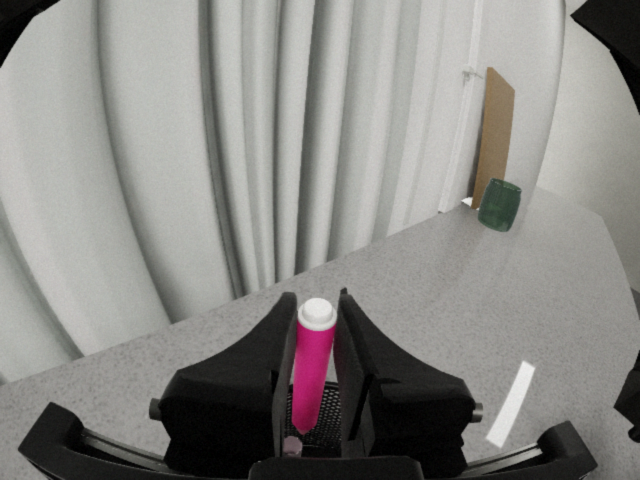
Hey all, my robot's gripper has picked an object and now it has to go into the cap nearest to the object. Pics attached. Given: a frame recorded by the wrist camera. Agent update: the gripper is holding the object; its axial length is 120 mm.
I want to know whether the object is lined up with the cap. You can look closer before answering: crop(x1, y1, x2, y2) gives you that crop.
crop(260, 380, 360, 480)
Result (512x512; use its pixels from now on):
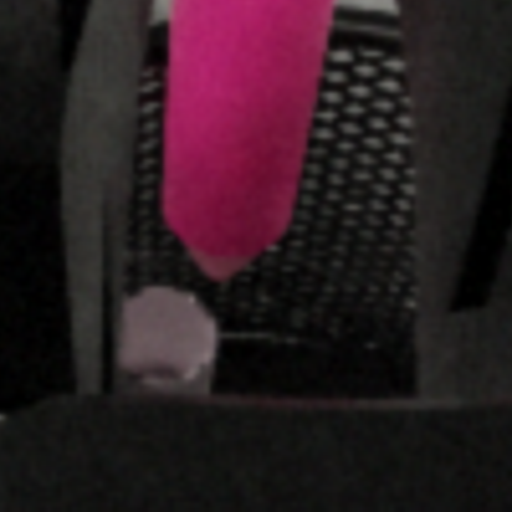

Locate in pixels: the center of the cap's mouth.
[160, 335]

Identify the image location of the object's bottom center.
[218, 271]

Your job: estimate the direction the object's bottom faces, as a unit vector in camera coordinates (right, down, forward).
[-0.09, 0.87, 0.48]

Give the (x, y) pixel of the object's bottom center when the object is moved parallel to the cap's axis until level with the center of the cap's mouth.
[211, 317]

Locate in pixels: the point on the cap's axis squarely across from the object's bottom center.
[163, 291]

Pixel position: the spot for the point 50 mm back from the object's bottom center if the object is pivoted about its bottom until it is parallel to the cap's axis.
[246, 94]

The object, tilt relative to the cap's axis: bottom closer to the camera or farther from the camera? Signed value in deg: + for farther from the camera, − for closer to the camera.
0

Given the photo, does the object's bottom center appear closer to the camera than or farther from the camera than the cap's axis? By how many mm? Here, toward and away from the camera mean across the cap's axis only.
farther, 4 mm

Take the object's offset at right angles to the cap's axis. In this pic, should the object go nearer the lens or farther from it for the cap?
Nearer
